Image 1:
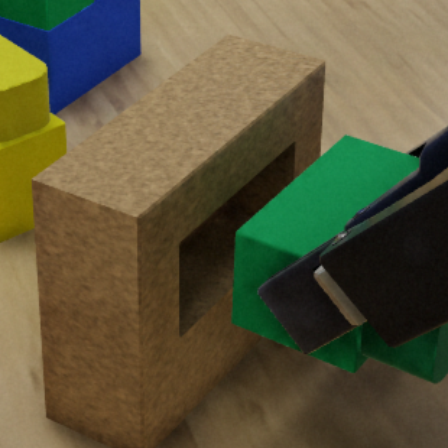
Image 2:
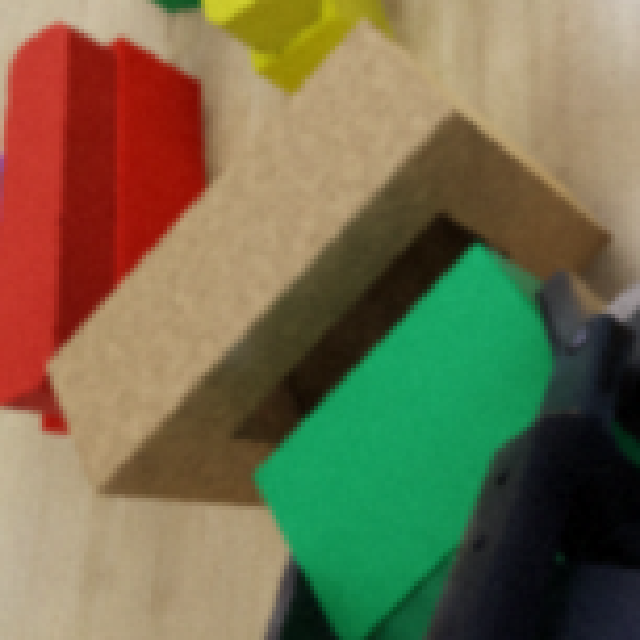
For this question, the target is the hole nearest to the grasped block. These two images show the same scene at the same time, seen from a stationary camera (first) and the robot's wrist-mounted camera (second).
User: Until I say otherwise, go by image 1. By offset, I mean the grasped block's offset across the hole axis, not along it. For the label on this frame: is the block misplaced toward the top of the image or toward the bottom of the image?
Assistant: Top

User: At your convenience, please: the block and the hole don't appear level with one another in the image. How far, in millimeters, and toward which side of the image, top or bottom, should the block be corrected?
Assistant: Toward the bottom, 8 mm

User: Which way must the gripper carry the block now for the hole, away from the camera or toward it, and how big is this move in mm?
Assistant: Away from the camera, 1 mm.

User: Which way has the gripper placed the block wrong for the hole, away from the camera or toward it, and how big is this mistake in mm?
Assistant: Toward the camera, 1 mm.

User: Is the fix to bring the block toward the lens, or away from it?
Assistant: Away from the lens, 1 mm.
